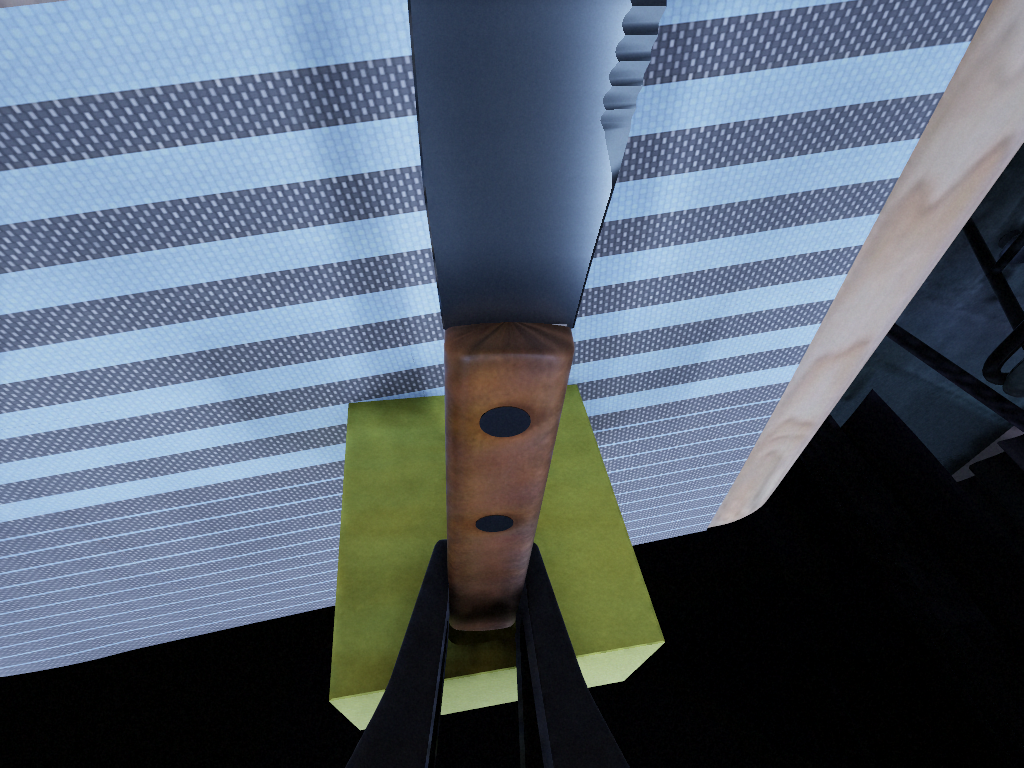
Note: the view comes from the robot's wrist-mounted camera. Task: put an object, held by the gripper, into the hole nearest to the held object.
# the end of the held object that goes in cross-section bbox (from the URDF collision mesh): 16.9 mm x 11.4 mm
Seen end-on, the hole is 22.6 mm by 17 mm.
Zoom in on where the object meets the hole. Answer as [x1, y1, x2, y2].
[380, 470, 600, 690]
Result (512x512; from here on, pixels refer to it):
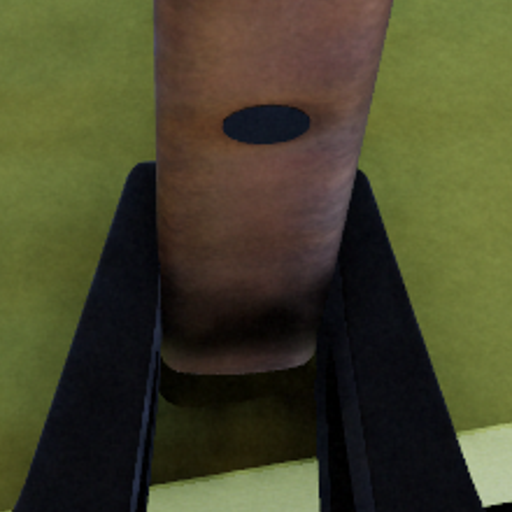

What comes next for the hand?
Turn the object 6 degrees anticlockwise, as seen from its tail end. Then slide it straight in.

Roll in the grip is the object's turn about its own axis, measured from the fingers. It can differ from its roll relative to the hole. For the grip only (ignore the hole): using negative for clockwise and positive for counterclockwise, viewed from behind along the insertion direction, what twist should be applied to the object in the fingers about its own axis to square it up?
-2°

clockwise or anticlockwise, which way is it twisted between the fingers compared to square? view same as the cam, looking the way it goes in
anticlockwise

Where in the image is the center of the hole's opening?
(249, 317)

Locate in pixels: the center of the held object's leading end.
(235, 323)

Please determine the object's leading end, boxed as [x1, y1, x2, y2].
[171, 270, 298, 378]

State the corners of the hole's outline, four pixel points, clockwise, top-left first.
(144, 257), (332, 230), (360, 381), (155, 415)

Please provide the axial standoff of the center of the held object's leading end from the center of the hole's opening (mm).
4 mm

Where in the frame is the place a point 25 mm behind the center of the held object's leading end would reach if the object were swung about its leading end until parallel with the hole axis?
(241, 235)

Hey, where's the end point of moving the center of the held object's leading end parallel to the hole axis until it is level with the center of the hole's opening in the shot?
(234, 334)
